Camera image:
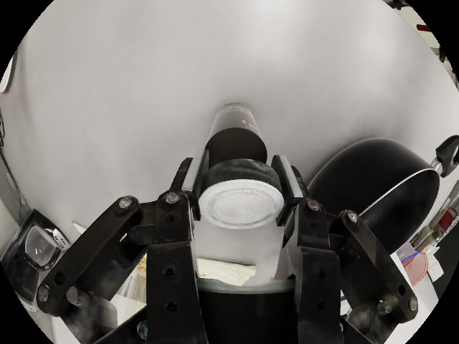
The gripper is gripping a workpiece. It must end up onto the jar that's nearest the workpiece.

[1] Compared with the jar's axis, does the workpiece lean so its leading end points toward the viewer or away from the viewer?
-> toward

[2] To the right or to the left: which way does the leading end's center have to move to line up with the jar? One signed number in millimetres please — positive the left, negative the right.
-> +2.2

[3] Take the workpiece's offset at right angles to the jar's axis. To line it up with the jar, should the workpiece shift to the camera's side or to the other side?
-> the camera's side

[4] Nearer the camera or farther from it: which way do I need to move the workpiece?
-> Nearer the camera.
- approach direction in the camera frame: [0.02, -0.55, 0.83]
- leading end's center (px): (240, 189)
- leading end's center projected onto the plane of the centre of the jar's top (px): (239, 162)
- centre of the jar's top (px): (235, 158)
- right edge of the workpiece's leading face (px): (279, 187)
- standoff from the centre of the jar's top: 26.3 mm
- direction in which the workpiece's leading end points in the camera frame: [0.02, -0.71, 0.71]
